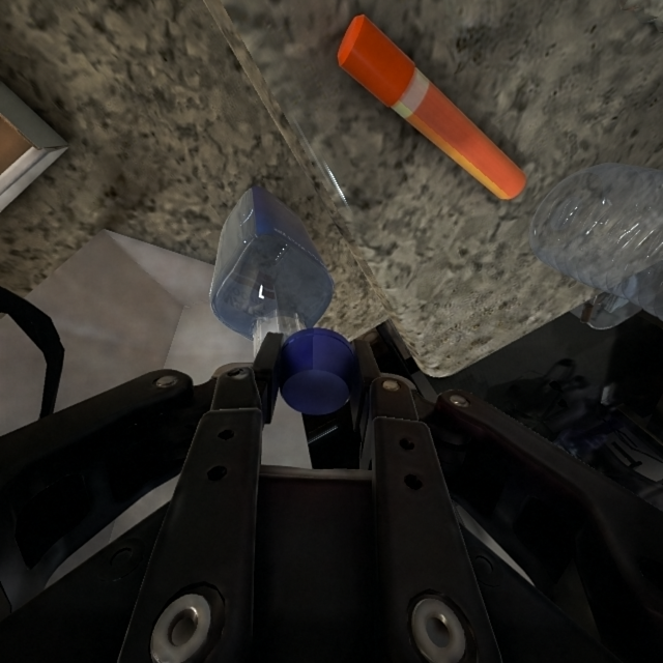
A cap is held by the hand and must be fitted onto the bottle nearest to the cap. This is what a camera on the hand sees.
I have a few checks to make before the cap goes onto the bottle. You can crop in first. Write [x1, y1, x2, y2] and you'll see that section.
[210, 190, 420, 400]
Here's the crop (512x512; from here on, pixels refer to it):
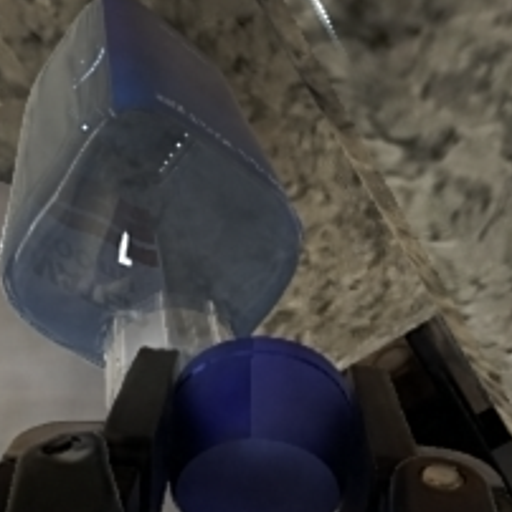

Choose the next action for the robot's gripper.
Swing the cap's rear end 12° right and 3° away from the camera, pivoting on its leading end. Shift the cap 14.5 mm left and 2.6 mm away from the camera. Then guide it straight on.
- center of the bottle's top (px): (178, 398)
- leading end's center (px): (261, 404)
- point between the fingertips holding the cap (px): (260, 407)
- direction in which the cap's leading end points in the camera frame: [-0.01, -0.60, 0.80]
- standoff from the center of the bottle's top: 9.0 mm
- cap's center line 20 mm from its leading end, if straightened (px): (285, 490)
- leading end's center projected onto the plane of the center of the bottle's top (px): (252, 372)
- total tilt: 12°
